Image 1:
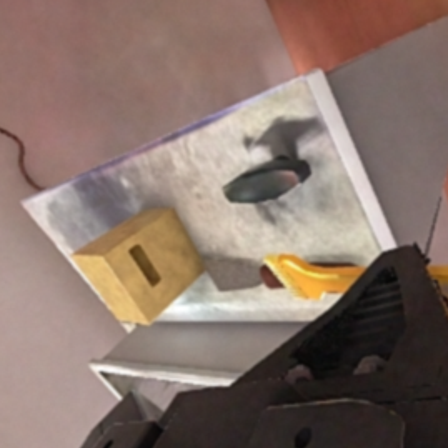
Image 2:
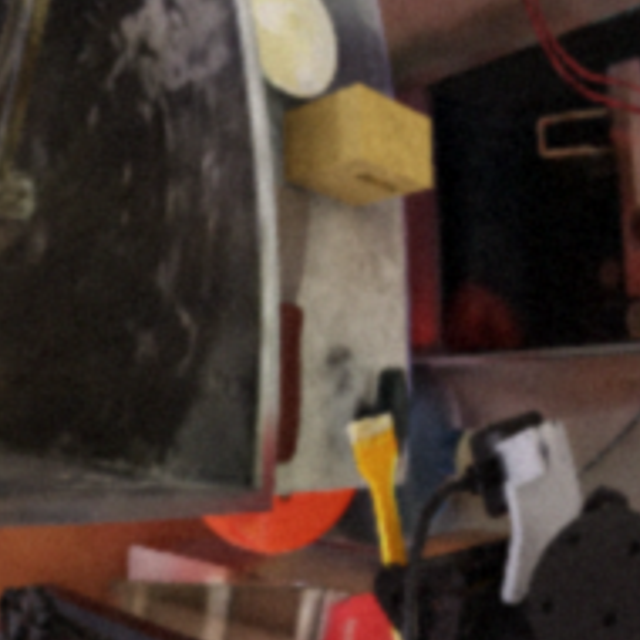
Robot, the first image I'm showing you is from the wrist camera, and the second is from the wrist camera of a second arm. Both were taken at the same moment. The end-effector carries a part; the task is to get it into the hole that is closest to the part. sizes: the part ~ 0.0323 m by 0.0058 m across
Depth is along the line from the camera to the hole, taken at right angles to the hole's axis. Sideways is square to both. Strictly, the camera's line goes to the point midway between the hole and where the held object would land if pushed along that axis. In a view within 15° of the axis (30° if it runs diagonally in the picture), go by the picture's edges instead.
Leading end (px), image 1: (282, 276)
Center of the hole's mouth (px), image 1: (145, 265)
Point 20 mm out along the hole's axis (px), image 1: (162, 266)
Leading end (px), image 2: (368, 418)
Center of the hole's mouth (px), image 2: (379, 183)
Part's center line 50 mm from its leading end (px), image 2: (387, 511)
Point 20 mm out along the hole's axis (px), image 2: (379, 218)
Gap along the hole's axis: 129 mm
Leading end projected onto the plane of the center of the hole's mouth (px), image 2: (380, 181)
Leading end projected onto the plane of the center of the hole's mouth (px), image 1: (144, 269)

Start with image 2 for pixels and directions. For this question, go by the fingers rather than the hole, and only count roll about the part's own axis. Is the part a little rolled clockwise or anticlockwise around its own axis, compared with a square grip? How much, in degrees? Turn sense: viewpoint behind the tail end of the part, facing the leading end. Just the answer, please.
Clockwise, 1 degree

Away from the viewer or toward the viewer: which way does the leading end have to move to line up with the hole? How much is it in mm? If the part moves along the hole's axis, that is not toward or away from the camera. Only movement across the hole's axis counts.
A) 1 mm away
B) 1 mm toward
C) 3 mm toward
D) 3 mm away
D
